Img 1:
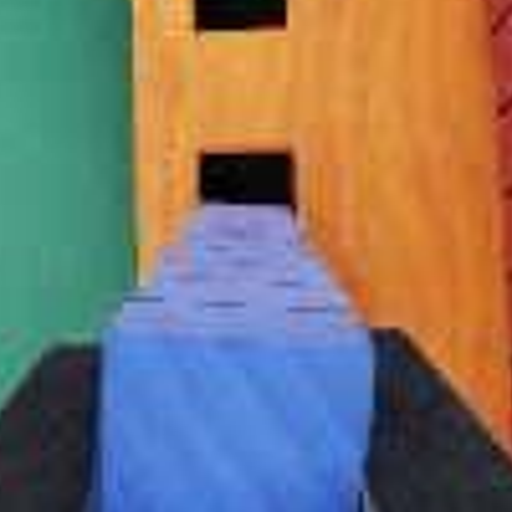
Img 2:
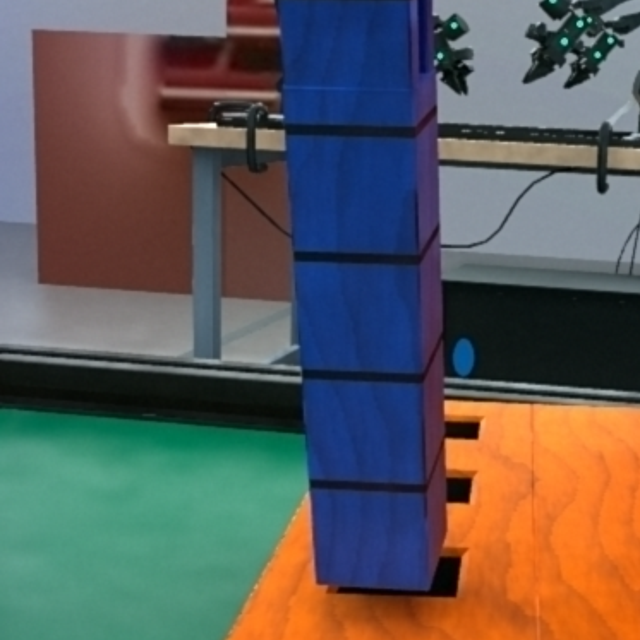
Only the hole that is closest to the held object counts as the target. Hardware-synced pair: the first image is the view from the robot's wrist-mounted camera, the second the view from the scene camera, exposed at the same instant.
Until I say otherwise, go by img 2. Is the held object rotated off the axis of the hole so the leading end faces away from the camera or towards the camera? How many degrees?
Away, 10 degrees

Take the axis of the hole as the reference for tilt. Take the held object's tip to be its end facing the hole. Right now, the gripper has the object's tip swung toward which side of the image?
Right

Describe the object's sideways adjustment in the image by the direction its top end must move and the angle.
Right, 3°

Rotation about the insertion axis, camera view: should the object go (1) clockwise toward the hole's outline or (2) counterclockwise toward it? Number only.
2

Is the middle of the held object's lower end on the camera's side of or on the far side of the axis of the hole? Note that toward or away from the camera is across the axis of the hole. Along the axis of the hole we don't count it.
Camera's side

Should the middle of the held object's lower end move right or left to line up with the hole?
Right

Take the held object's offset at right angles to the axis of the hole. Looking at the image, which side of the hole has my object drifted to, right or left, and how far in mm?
Left, 2.3 mm

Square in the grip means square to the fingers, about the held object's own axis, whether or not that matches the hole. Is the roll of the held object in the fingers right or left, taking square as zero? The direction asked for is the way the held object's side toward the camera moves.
Left

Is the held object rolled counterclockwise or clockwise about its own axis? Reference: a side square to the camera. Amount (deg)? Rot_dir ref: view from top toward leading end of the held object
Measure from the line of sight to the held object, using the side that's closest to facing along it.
Clockwise, 13 degrees
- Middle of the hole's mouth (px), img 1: x=248, y=198
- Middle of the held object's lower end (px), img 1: x=242, y=249
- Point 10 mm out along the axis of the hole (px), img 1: x=251, y=189
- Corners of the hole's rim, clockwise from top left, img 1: x=196, y=149, x=297, y=146, x=302, y=246, x=199, y=250
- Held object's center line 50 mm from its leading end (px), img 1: x=241, y=284
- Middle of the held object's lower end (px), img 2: x=384, y=557
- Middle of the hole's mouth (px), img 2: x=401, y=569
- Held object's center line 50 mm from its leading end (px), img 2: x=366, y=171
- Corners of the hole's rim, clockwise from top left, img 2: x=349, y=544, x=465, y=549, x=459, y=596, x=330, y=591
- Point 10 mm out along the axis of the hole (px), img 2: x=403, y=498
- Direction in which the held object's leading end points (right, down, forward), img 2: [-0.01, 0.94, 0.34]
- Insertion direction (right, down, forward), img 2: [-0.05, 0.98, 0.17]
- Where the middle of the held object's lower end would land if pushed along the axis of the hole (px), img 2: x=383, y=595
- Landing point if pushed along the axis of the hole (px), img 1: x=241, y=252

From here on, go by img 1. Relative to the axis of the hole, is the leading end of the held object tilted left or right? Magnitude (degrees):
Right, 2 degrees

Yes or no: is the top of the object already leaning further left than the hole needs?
yes
